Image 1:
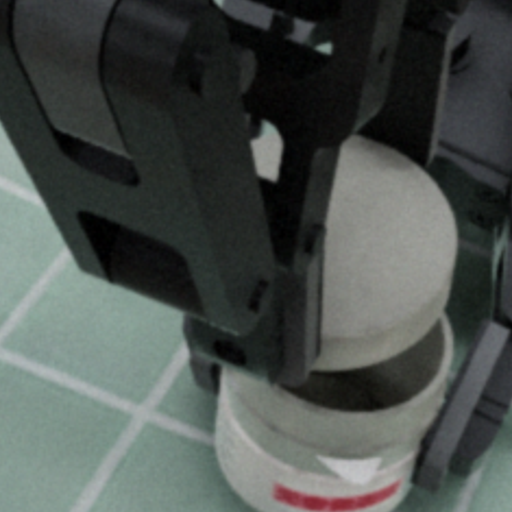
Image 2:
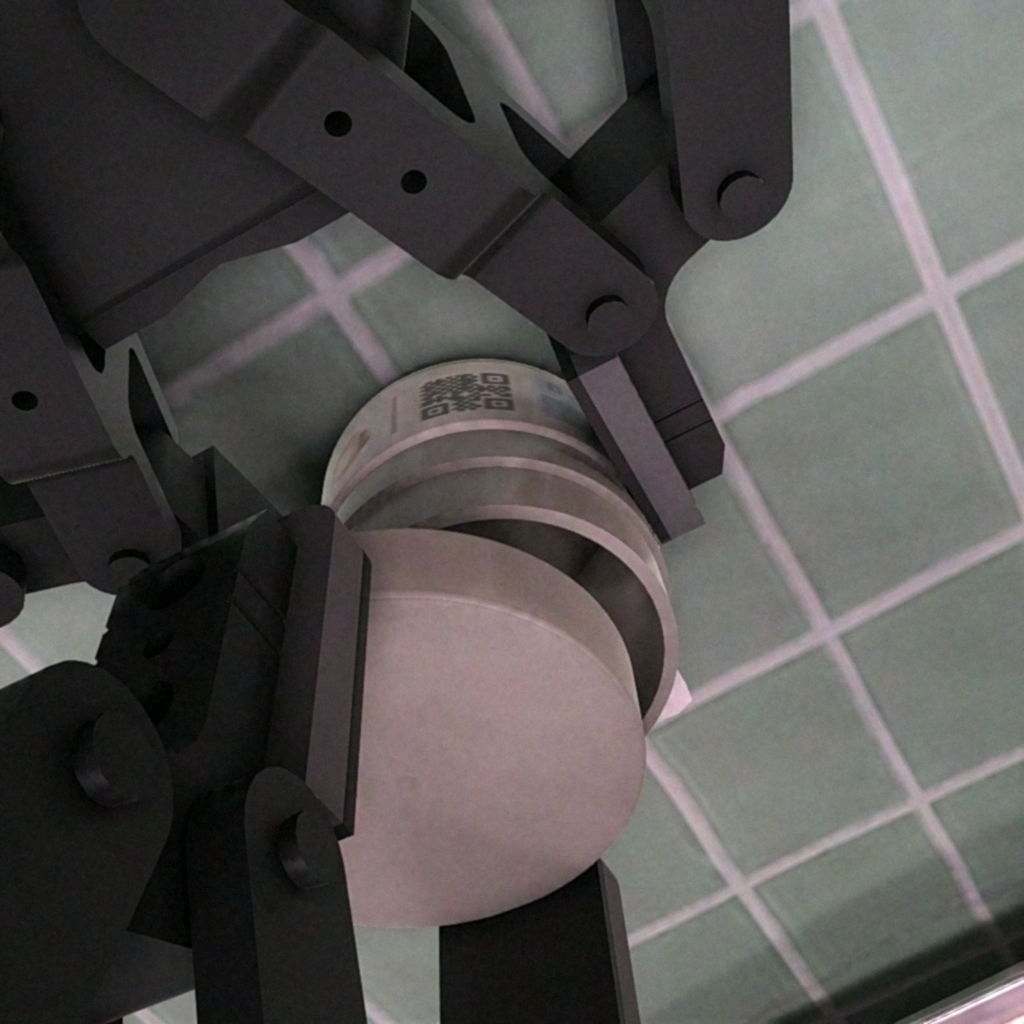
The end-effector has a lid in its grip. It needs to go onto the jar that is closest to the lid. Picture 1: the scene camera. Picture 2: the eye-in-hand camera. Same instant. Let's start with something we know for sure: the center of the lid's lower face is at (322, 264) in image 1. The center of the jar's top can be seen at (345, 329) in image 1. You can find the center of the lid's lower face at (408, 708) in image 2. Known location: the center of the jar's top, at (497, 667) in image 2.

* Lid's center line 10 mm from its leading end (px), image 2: (407, 773)

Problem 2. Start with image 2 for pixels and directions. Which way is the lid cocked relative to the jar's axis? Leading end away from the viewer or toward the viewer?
Toward

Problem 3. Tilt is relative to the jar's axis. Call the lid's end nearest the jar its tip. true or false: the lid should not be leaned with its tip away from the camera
false
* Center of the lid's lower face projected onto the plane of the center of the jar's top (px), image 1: (316, 292)
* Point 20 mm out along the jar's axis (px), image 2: (509, 774)

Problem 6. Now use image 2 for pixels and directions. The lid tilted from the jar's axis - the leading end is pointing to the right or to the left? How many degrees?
1.4° right
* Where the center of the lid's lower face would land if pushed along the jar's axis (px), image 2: (408, 666)

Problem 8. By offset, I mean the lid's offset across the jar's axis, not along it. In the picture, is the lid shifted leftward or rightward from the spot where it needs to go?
It's shifted leftward.

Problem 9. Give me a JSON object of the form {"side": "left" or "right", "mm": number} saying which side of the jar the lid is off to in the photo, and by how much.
{"side": "left", "mm": 10.9}

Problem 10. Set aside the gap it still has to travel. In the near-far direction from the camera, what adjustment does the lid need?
Move it farther from the camera.

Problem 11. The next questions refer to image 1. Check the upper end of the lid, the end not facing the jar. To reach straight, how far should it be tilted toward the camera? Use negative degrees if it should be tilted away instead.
-4.3°

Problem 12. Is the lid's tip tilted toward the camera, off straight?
No.
